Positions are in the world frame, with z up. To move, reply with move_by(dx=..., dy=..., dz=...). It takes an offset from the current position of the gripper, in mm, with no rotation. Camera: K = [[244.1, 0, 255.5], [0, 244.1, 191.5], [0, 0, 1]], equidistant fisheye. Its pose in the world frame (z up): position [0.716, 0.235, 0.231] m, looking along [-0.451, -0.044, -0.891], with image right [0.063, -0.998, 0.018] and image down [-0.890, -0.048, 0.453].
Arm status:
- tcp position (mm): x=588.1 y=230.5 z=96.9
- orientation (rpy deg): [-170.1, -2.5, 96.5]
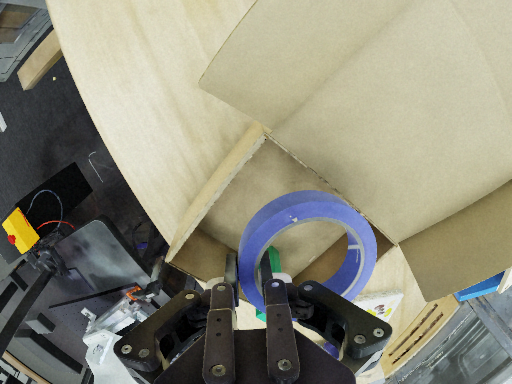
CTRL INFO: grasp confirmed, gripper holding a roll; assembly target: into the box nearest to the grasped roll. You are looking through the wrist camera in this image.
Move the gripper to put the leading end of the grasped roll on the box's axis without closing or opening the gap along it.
move_by(dx=-20.8, dy=8.2, dz=0.0)

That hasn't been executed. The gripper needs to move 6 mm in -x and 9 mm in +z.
move_by(dx=-6.0, dy=0.0, dz=9.0)
